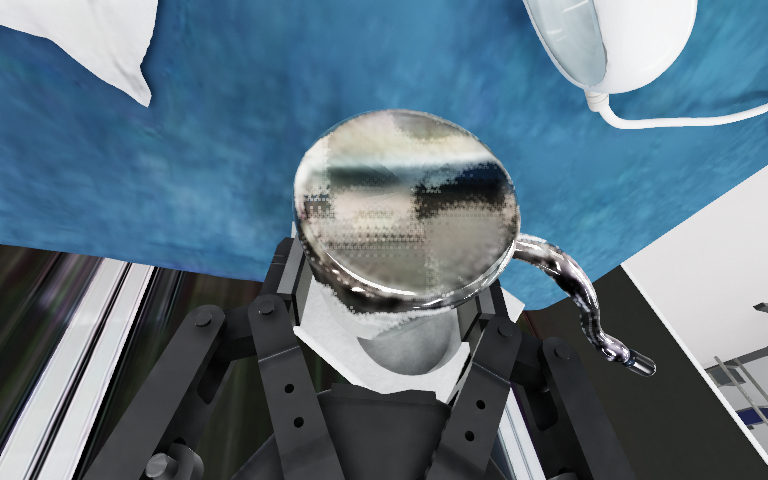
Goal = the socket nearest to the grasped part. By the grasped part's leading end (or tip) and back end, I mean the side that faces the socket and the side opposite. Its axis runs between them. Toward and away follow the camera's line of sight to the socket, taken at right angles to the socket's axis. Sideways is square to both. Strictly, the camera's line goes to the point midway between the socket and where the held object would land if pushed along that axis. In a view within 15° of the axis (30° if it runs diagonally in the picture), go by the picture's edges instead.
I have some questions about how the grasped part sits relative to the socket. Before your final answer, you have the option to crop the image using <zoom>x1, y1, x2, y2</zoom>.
<zoom>200, 160, 490, 450</zoom>
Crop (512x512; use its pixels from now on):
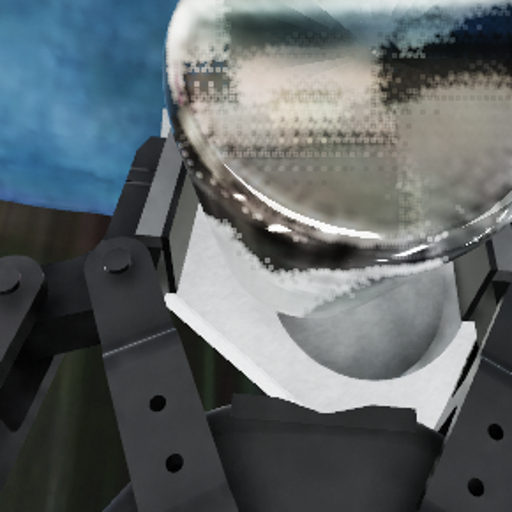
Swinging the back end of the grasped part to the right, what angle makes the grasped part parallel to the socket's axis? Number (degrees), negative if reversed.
0
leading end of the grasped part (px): (313, 219)
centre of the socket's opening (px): (370, 268)
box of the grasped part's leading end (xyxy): [216, 134, 405, 318]
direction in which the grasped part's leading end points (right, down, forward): [-0.13, 0.44, 0.89]
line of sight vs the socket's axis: 18°
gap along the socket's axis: 17 mm
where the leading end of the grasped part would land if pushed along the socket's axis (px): (306, 236)
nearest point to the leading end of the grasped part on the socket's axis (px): (382, 254)
